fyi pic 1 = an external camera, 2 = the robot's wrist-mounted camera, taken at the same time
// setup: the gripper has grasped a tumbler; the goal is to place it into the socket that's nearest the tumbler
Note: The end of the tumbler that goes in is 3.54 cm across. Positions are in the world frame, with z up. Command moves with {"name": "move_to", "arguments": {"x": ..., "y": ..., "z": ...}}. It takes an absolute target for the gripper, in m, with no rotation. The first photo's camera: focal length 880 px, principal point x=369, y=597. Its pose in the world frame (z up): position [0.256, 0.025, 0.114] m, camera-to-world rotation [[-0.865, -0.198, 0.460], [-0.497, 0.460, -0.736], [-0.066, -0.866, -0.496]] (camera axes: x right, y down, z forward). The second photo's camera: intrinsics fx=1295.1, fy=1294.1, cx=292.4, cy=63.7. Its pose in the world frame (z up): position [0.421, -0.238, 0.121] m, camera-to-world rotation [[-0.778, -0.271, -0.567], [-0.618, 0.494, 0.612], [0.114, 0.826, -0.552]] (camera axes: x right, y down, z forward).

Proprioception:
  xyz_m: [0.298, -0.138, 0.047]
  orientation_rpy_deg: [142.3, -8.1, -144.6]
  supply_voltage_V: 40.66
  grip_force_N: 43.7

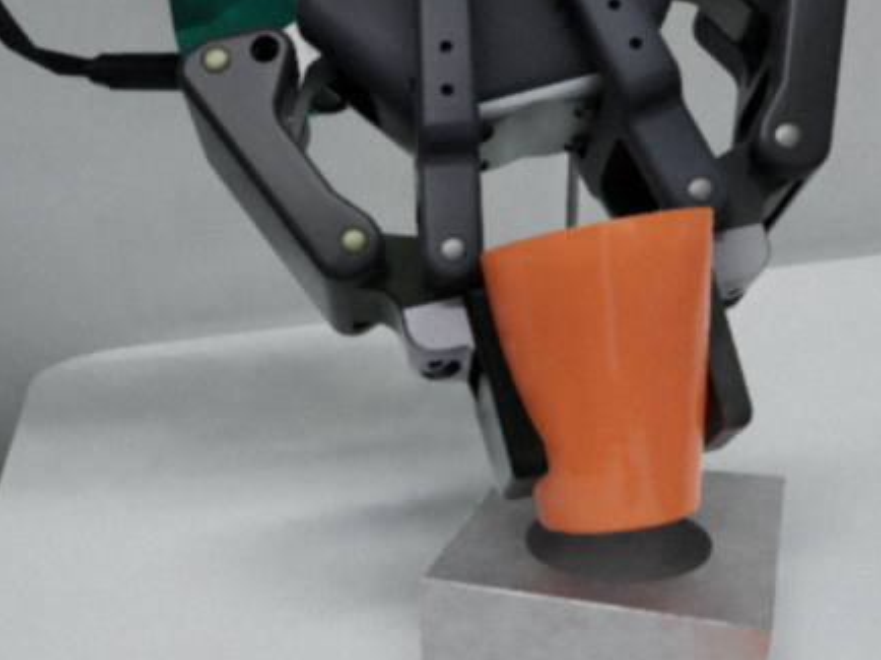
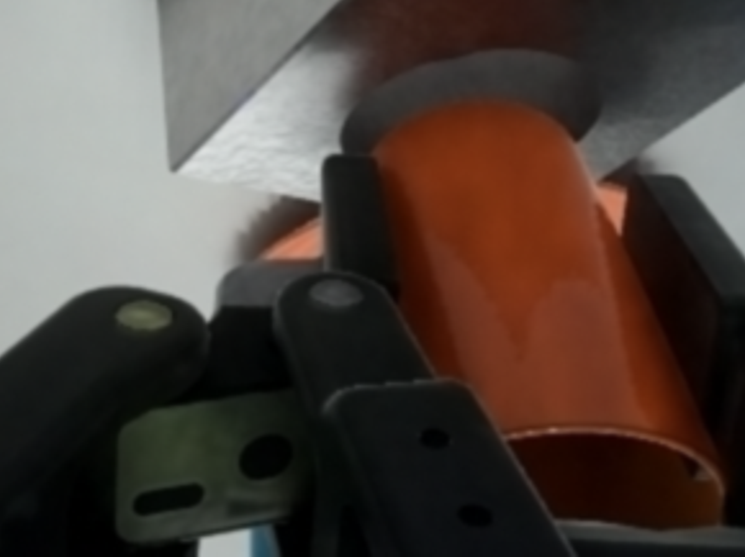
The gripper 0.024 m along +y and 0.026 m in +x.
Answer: {"name": "move_to", "arguments": {"x": 0.324, "y": -0.114, "z": 0.047}}

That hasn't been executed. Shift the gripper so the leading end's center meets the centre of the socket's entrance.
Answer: {"name": "move_to", "arguments": {"x": 0.299, "y": -0.141, "z": 0.040}}
